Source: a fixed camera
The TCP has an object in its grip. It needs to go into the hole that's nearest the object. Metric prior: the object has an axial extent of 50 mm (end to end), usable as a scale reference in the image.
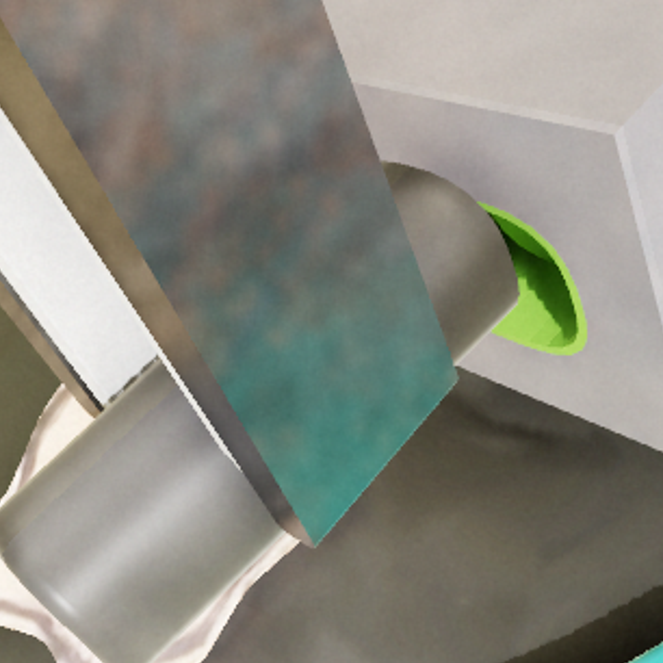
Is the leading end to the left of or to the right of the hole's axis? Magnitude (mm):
6 mm left

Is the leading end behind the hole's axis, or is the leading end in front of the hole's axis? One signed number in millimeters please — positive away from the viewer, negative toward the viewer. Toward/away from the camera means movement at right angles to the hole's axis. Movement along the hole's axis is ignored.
-6

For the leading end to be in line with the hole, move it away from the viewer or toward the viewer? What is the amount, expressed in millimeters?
6 mm away

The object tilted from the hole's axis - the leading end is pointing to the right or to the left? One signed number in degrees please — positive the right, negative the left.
1.4
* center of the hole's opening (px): [490, 273]
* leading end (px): [440, 233]
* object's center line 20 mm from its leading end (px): [295, 373]
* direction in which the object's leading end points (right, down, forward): [0.69, -0.66, 0.29]
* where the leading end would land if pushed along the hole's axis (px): [465, 207]
